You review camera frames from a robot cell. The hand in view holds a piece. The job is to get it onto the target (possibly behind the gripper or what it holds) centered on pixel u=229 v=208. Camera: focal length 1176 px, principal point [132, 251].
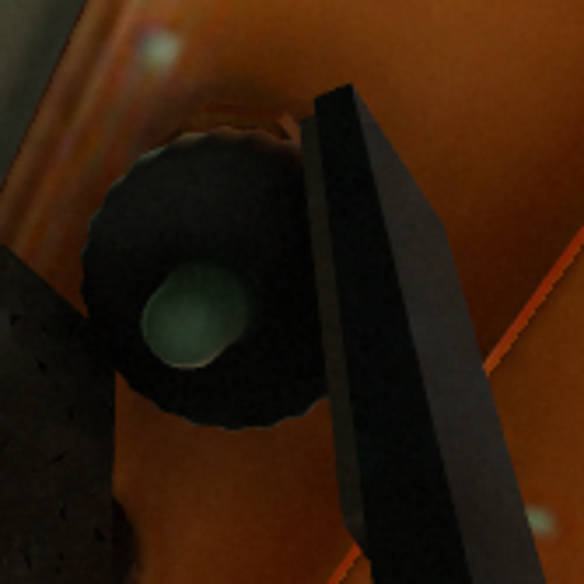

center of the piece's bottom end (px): [238, 271]
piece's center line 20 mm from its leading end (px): [188, 321]
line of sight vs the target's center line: 21°
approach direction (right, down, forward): [0.31, -0.31, 0.90]
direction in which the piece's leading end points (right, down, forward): [0.35, -0.25, 0.90]
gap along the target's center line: 33.2 mm
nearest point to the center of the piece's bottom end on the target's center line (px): [167, 281]
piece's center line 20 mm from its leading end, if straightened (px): [196, 331]
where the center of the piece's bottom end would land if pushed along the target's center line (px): [289, 197]
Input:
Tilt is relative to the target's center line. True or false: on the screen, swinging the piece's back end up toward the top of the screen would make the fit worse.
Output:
True
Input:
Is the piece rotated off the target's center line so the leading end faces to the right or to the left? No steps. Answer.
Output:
right
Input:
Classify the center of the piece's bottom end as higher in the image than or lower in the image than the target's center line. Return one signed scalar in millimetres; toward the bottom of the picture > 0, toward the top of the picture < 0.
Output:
-2.4
